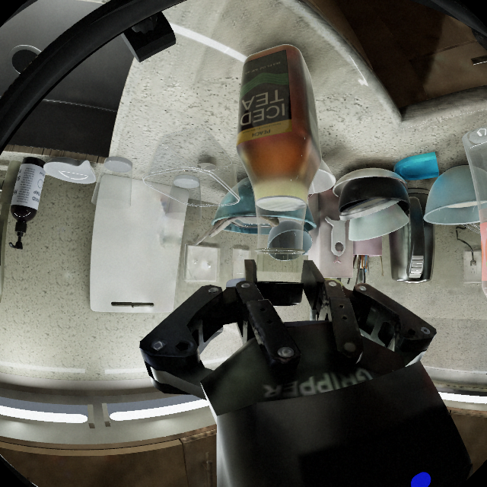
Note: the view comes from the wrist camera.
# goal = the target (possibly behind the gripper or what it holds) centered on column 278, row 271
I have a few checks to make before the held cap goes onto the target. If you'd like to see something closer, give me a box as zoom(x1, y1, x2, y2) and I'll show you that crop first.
zoom(210, 240, 310, 340)
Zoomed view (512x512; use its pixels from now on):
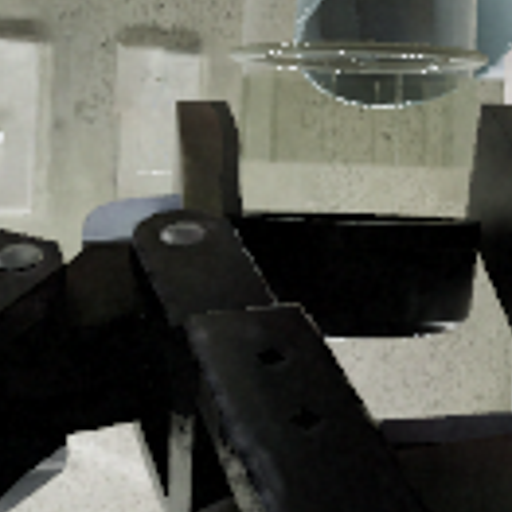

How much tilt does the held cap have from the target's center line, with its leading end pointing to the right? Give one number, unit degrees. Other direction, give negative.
0

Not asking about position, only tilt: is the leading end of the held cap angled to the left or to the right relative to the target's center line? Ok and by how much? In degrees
0 deg

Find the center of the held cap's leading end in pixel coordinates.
[348, 216]

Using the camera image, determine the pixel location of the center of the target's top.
[352, 164]

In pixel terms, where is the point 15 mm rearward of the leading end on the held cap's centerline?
[343, 316]

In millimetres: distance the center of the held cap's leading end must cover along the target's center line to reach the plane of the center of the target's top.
8 mm

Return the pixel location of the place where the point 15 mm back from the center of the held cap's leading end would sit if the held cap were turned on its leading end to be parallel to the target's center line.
[343, 315]

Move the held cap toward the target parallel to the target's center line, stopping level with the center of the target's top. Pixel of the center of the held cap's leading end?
[350, 164]
